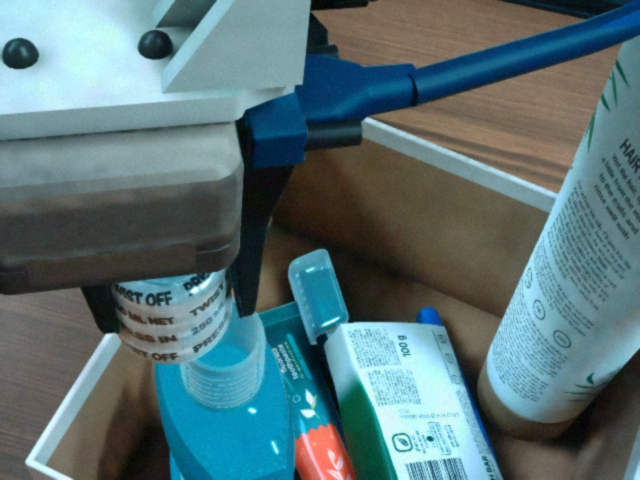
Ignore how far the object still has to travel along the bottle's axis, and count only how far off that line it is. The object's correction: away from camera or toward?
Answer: Toward the camera.

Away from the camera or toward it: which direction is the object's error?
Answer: Away from the camera.

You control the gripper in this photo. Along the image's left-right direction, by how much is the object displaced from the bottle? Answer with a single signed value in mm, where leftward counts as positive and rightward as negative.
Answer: +13 mm

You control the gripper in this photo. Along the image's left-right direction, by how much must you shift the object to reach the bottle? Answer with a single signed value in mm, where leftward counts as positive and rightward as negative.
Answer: -13 mm
